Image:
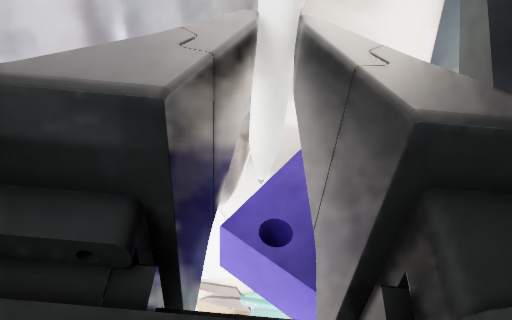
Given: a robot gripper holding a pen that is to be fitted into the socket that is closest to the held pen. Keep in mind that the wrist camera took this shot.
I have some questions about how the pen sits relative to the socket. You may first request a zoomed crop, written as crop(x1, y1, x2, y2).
crop(140, 90, 360, 310)
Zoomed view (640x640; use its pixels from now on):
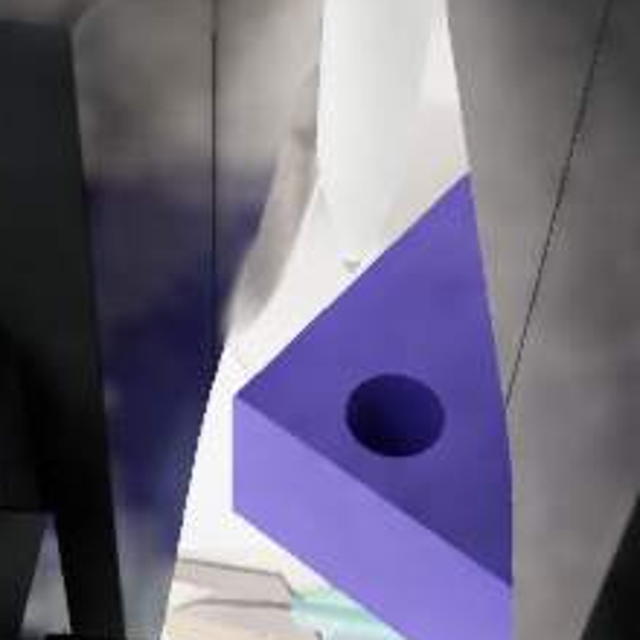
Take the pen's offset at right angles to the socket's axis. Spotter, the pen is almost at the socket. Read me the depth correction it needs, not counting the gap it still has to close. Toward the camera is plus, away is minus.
+9.3 mm
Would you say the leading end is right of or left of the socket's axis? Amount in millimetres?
7.3 mm left
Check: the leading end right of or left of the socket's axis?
Left
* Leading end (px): [350, 272]
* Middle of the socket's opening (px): [395, 414]
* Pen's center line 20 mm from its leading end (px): [363, 149]
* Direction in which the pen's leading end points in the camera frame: [-0.06, 0.69, 0.72]
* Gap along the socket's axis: 13.9 mm
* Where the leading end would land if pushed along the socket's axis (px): [343, 345]
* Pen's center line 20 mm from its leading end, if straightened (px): [362, 148]
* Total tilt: 0 degrees
